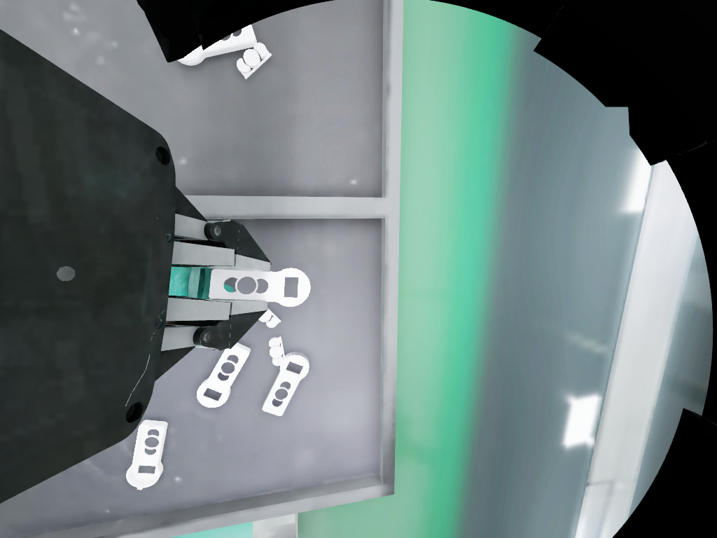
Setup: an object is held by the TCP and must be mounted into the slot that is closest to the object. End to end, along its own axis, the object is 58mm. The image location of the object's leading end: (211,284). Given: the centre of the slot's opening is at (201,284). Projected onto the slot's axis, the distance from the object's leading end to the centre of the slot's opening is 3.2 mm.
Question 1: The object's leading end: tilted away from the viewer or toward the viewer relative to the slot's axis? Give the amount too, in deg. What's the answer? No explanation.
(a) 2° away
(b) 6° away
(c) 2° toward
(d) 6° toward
d
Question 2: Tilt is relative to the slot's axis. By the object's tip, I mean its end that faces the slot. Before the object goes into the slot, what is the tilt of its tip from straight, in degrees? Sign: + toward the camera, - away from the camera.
+6°
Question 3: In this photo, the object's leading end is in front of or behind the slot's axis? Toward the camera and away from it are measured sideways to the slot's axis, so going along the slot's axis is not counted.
behind
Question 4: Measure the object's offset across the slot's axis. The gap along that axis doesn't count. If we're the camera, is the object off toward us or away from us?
away from us
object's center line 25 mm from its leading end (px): (256,286)
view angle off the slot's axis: 69°
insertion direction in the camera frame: [-0.98, -0.06, -0.17]
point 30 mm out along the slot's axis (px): (256,287)
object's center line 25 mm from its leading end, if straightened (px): (255,286)
